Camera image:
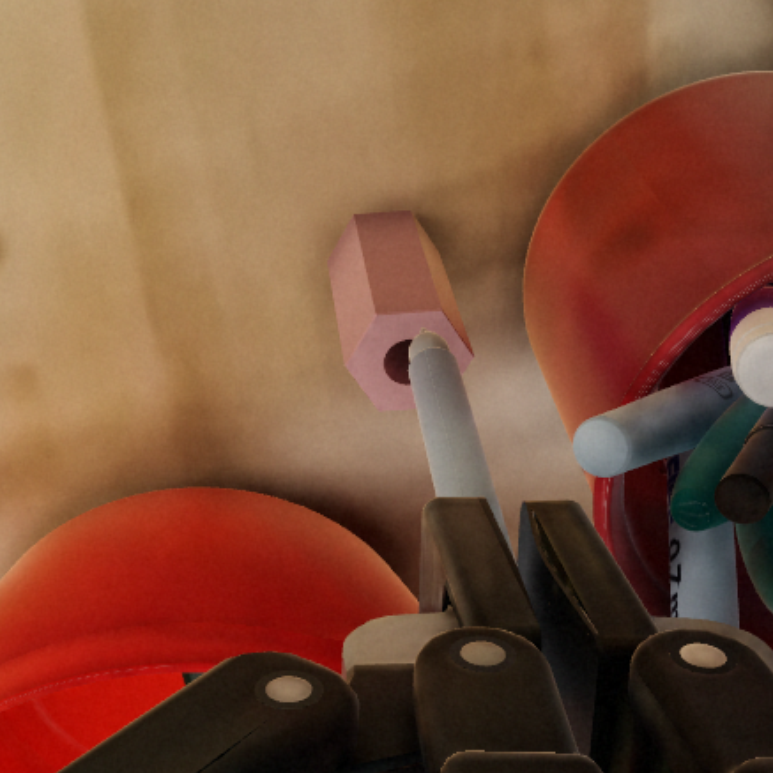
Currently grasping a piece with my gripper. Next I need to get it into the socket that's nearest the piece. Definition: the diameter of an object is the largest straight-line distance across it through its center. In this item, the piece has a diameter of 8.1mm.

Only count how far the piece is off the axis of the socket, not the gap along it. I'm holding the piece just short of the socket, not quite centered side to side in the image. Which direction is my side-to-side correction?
Leftward.
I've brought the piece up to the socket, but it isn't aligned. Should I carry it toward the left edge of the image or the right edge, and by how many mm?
The left edge, 3.7 mm
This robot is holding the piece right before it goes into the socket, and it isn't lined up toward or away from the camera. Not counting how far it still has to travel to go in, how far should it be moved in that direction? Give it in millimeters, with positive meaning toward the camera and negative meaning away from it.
-7.9 mm
